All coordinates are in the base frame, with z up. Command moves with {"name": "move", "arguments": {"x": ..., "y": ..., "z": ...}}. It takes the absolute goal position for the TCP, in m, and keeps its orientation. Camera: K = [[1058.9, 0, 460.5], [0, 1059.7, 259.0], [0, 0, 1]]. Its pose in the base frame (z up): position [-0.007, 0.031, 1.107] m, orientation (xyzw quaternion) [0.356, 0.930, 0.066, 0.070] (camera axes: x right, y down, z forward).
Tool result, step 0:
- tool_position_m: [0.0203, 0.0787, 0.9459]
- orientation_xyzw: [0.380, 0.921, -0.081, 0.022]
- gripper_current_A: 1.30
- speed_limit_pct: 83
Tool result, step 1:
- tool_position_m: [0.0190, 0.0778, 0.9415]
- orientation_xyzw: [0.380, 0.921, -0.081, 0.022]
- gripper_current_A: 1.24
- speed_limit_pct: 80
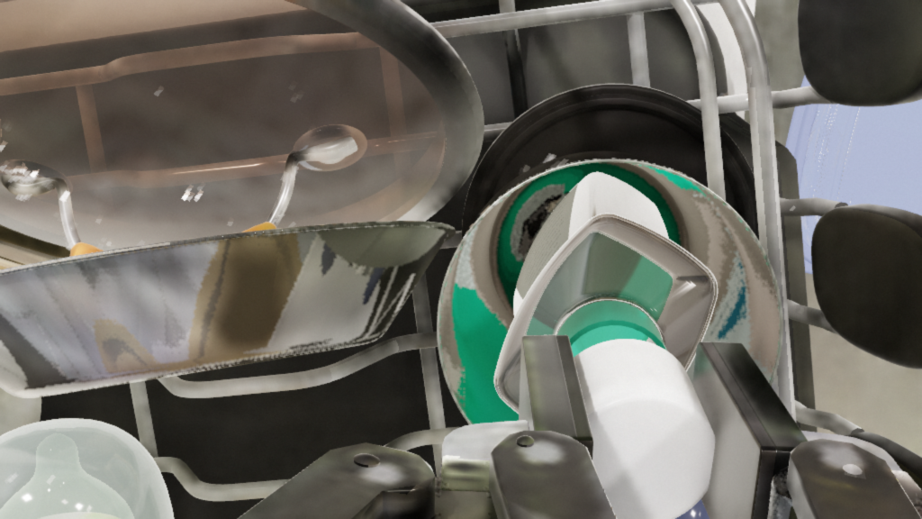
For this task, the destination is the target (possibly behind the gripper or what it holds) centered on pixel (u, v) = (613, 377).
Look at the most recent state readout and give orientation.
[0.380, 0.921, -0.081, 0.022]

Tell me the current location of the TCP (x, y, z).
[0.0190, 0.0778, 0.9415]

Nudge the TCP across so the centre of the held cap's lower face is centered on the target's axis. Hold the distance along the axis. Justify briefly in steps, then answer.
Now at [0.0190, 0.0778, 0.9415]
Move by [-0.0006, -0.0015, 0.0000]
x: 0.0190 - 0.0006 = 0.0184
y: 0.0778 - 0.0015 = 0.0763
z: 0.9415 + 0.0000 = 0.9415
So: {"name": "move", "arguments": {"x": 0.0184, "y": 0.0763, "z": 0.9415}}
